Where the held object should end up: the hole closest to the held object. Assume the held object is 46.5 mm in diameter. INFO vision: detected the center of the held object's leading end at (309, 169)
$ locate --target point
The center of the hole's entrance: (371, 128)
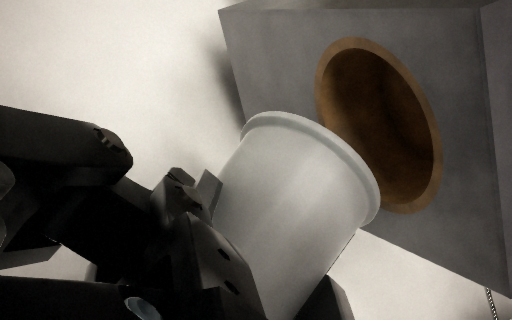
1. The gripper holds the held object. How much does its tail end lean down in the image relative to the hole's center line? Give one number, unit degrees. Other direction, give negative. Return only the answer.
24

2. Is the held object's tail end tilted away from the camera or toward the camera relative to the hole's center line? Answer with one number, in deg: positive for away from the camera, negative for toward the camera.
-7

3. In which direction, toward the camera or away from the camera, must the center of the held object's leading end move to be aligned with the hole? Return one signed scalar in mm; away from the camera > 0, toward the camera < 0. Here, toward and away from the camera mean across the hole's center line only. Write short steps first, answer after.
Leading end at (309, 169), hole at (371, 128)
Gap along the axis ≈ 17.3 mm
Pushed straight in, it lands at (354, 148)
Its miss has a component of 24.0 px away from the camera
Scale that way ≈ 1.87 px/mm
Offset = 24.0 / 1.87 = 12.8 mm
Answer: -12.8

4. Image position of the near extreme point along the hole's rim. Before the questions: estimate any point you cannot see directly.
(420, 104)

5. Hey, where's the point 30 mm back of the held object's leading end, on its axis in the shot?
(254, 246)

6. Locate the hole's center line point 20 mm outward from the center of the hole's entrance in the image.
(316, 153)

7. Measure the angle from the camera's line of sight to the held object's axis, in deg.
59°

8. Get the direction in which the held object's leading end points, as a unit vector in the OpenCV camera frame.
[0.54, -0.69, 0.48]

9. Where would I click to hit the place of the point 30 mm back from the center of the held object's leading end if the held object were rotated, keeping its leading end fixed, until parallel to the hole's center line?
(222, 211)
